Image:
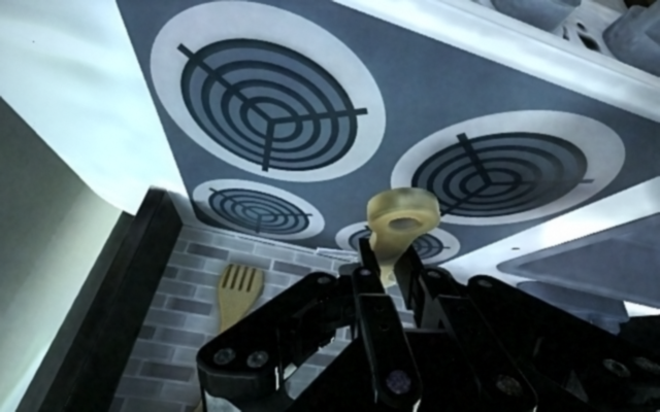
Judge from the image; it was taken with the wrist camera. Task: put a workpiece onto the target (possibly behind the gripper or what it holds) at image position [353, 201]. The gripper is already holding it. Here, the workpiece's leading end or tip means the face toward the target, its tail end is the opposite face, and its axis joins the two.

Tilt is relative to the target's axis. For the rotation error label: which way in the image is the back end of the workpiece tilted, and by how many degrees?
Right, 7°

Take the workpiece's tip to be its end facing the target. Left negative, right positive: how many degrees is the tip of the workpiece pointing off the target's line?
-7°

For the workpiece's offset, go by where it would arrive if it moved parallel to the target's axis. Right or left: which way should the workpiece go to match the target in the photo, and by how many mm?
Left, 22.0 mm

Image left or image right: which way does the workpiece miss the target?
Image right

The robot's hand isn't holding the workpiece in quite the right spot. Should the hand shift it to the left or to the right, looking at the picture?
It should shift it to the left.

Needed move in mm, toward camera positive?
-14.9 mm
